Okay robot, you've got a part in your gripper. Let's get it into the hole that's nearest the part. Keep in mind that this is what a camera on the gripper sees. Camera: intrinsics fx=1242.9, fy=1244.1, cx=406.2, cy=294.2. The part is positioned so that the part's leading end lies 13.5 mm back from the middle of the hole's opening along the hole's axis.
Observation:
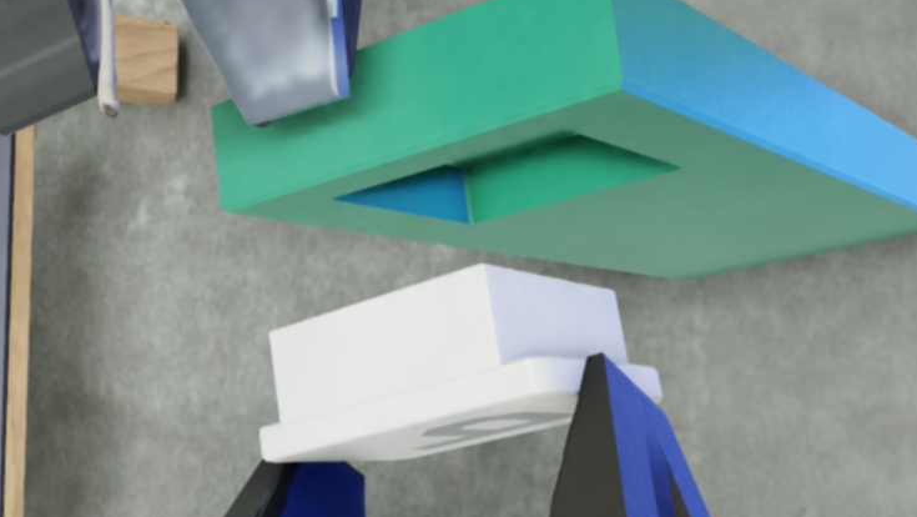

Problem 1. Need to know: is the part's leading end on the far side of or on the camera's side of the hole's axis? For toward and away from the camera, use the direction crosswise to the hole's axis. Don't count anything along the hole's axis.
Camera's side
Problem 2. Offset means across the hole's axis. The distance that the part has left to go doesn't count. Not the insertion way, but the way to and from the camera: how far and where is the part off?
12.4 mm too close to the camera
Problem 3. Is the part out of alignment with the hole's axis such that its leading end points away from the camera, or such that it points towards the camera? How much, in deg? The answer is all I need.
Away, 4°
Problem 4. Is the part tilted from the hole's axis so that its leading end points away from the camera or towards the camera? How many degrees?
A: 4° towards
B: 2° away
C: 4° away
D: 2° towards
C
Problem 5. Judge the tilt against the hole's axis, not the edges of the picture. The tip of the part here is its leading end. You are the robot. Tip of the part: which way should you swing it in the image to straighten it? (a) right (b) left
a
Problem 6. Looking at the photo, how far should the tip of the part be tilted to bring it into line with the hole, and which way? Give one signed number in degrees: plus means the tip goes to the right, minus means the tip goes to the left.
2°
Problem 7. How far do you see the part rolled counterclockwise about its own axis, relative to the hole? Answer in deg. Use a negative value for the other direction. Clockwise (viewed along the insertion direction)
0
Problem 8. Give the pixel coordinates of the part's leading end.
(444, 309)
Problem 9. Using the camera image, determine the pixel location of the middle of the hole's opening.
(510, 183)
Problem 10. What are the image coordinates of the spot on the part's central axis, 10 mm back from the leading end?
(462, 420)
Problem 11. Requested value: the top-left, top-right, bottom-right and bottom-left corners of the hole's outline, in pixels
(330, 199), (563, 128), (683, 168), (471, 224)
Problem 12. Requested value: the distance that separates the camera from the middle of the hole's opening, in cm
12.5 cm
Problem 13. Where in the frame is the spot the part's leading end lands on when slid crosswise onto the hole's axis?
(528, 315)
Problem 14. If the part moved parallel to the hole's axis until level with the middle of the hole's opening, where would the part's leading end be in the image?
(426, 163)
